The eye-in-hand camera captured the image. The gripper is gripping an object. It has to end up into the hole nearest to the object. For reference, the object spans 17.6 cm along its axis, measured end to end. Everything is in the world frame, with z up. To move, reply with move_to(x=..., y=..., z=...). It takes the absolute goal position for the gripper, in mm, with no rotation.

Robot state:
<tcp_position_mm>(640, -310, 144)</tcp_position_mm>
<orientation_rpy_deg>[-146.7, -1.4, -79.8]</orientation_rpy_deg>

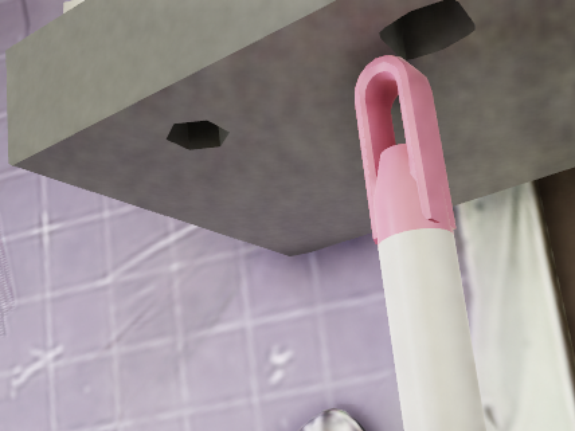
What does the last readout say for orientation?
[-146.7, -1.4, -79.8]
